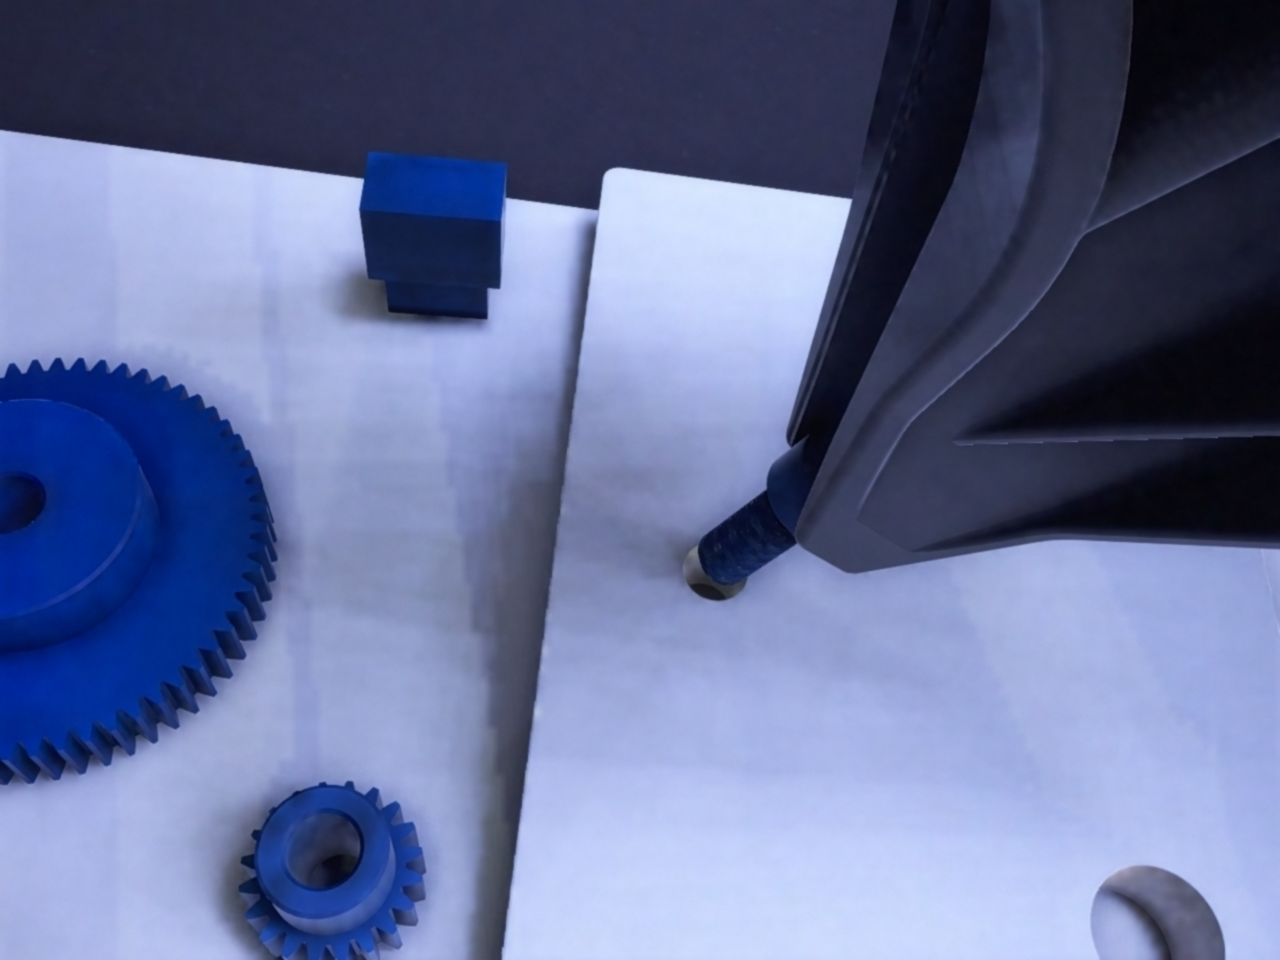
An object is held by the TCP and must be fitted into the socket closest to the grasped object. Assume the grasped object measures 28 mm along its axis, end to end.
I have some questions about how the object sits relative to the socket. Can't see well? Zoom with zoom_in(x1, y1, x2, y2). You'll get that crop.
zoom_in(640, 460, 830, 650)
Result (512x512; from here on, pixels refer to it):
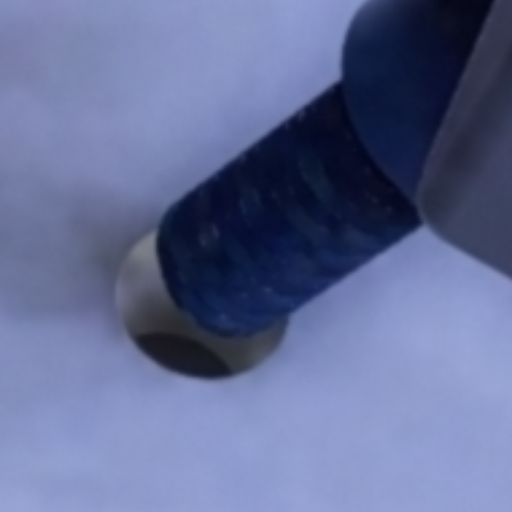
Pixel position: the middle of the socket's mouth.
(203, 298)
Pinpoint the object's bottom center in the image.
(216, 269)
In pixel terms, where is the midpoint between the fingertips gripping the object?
(472, 124)
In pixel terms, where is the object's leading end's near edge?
(197, 332)
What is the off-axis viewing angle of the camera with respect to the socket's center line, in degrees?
28.1°
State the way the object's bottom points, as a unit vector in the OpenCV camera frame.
[-0.49, 0.43, 0.76]
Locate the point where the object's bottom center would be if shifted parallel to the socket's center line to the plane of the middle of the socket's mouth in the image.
(206, 295)
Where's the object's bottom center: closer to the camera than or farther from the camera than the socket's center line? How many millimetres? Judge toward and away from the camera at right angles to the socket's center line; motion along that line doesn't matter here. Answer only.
Farther, 0.2 mm
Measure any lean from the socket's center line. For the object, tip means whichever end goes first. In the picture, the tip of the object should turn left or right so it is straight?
right
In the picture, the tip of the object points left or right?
left
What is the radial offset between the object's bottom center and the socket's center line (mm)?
0.3 mm
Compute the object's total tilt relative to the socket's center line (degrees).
23.3°
